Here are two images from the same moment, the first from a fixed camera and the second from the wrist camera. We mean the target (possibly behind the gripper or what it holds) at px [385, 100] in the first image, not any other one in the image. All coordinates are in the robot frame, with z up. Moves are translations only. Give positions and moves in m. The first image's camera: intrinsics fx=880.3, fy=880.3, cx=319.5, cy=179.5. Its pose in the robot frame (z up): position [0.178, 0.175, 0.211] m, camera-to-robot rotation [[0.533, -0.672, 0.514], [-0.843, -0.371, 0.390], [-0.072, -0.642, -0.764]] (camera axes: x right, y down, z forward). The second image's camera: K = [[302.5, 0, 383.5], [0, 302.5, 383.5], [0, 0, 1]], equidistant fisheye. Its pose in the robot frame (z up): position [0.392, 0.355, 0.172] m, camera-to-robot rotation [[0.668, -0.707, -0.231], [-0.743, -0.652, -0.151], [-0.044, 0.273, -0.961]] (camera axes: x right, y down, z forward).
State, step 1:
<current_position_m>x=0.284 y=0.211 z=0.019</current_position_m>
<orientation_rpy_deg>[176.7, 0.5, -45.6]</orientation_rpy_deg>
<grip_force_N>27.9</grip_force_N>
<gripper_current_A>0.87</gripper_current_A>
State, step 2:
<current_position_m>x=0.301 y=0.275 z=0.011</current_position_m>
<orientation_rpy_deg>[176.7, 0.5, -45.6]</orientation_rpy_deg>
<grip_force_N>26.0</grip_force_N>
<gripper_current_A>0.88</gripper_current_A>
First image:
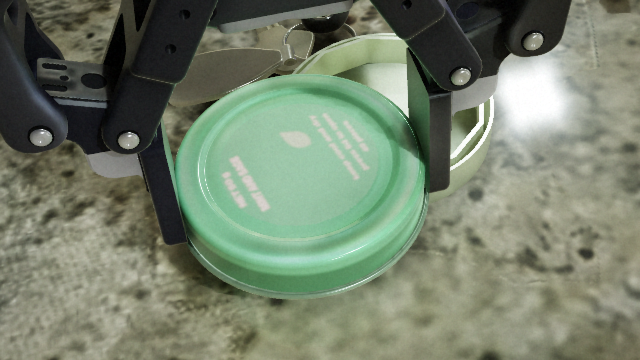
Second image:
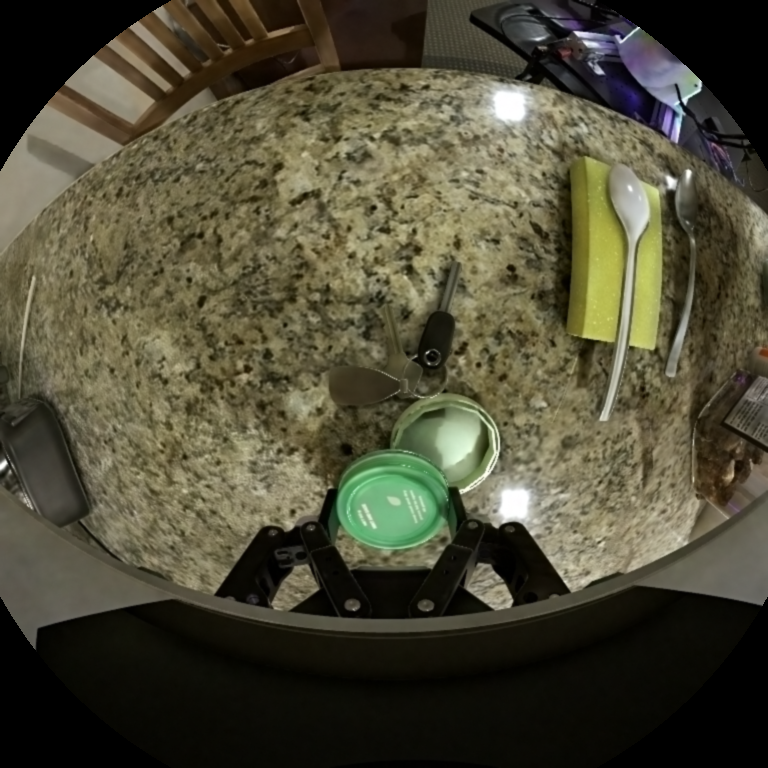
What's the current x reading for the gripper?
0.301

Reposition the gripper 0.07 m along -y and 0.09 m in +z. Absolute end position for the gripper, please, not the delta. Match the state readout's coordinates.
x=0.301 y=0.205 z=0.101

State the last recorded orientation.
[176.7, 0.5, -45.6]

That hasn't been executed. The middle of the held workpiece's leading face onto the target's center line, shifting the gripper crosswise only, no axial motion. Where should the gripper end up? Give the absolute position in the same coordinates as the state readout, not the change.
x=0.346 y=0.273 z=0.011

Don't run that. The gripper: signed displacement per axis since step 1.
x=0.017 y=0.064 z=-0.008
